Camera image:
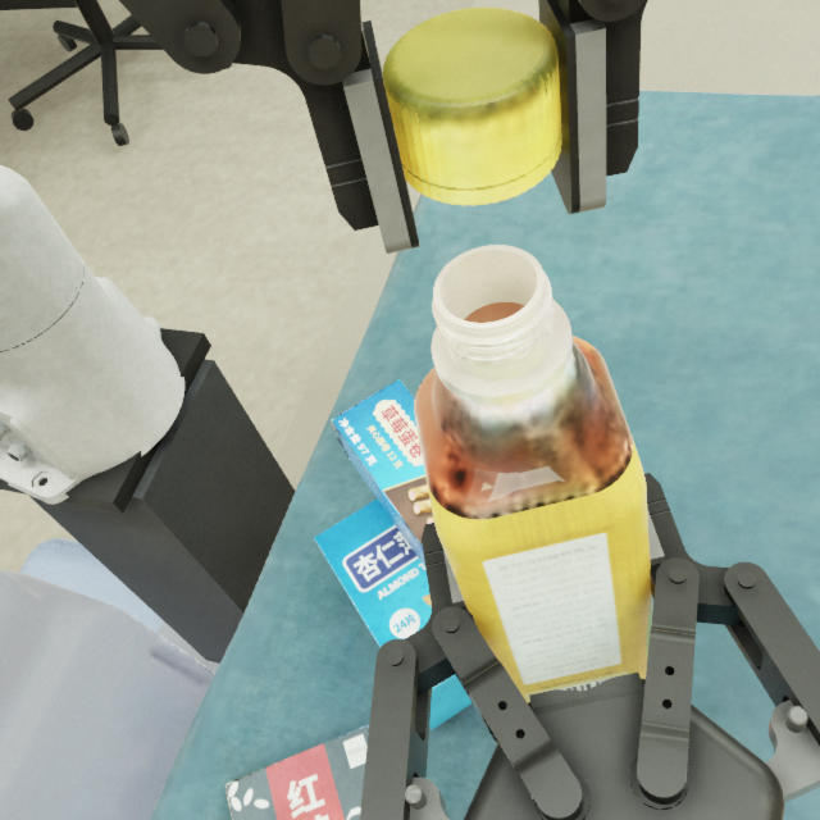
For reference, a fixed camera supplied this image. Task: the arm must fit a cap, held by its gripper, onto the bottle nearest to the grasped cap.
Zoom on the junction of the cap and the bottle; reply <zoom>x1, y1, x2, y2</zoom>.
<zoom>220, 0, 720, 500</zoom>
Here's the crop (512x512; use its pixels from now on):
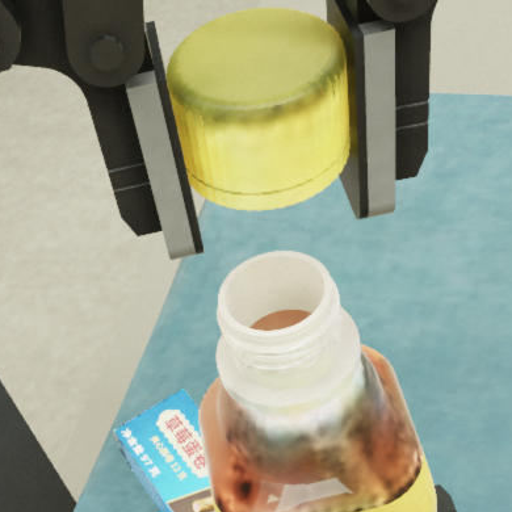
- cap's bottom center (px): [265, 156]
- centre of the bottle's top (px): [274, 292]
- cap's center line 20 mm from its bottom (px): [254, 60]
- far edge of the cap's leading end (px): [255, 106]
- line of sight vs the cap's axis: 52 deg
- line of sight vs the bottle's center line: 44 deg
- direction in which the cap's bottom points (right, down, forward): [0.16, 0.58, 0.80]
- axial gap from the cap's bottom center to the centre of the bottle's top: 35 mm
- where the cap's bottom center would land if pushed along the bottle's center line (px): [291, 286]
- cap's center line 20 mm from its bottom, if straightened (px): [247, 62]

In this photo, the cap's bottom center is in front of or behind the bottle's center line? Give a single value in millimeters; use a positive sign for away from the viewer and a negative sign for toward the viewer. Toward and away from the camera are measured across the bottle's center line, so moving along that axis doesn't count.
1

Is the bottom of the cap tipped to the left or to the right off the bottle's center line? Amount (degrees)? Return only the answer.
left, 3 deg

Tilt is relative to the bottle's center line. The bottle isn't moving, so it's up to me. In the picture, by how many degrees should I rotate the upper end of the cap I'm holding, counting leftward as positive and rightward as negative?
3°
